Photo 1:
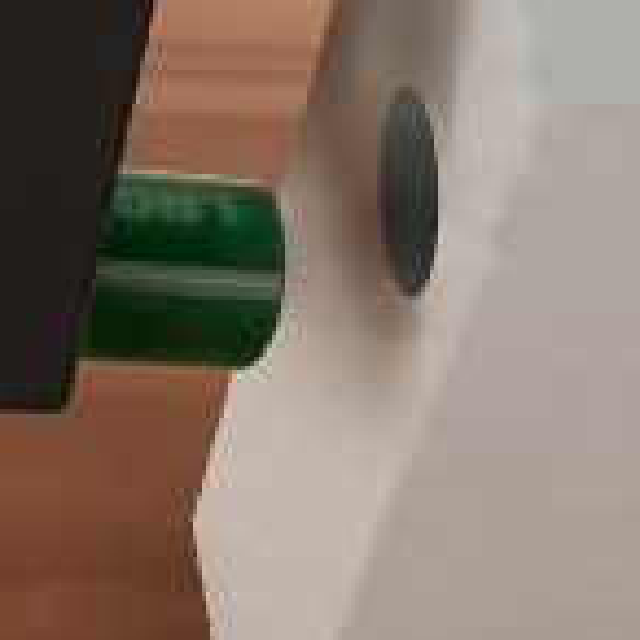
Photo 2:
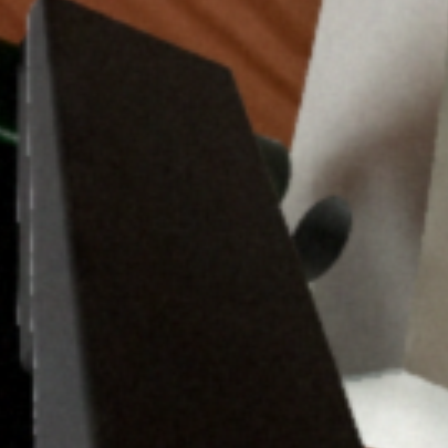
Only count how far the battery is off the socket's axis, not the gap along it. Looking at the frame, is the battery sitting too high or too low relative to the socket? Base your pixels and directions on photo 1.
Too low
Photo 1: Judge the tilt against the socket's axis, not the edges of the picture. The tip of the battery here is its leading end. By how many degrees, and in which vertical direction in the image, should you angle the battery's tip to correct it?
6° up
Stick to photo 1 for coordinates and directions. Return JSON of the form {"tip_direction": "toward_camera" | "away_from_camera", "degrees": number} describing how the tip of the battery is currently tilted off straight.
{"tip_direction": "away_from_camera", "degrees": 8}
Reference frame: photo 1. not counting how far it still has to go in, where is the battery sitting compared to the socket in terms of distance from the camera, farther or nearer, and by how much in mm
farther, 2.6 mm
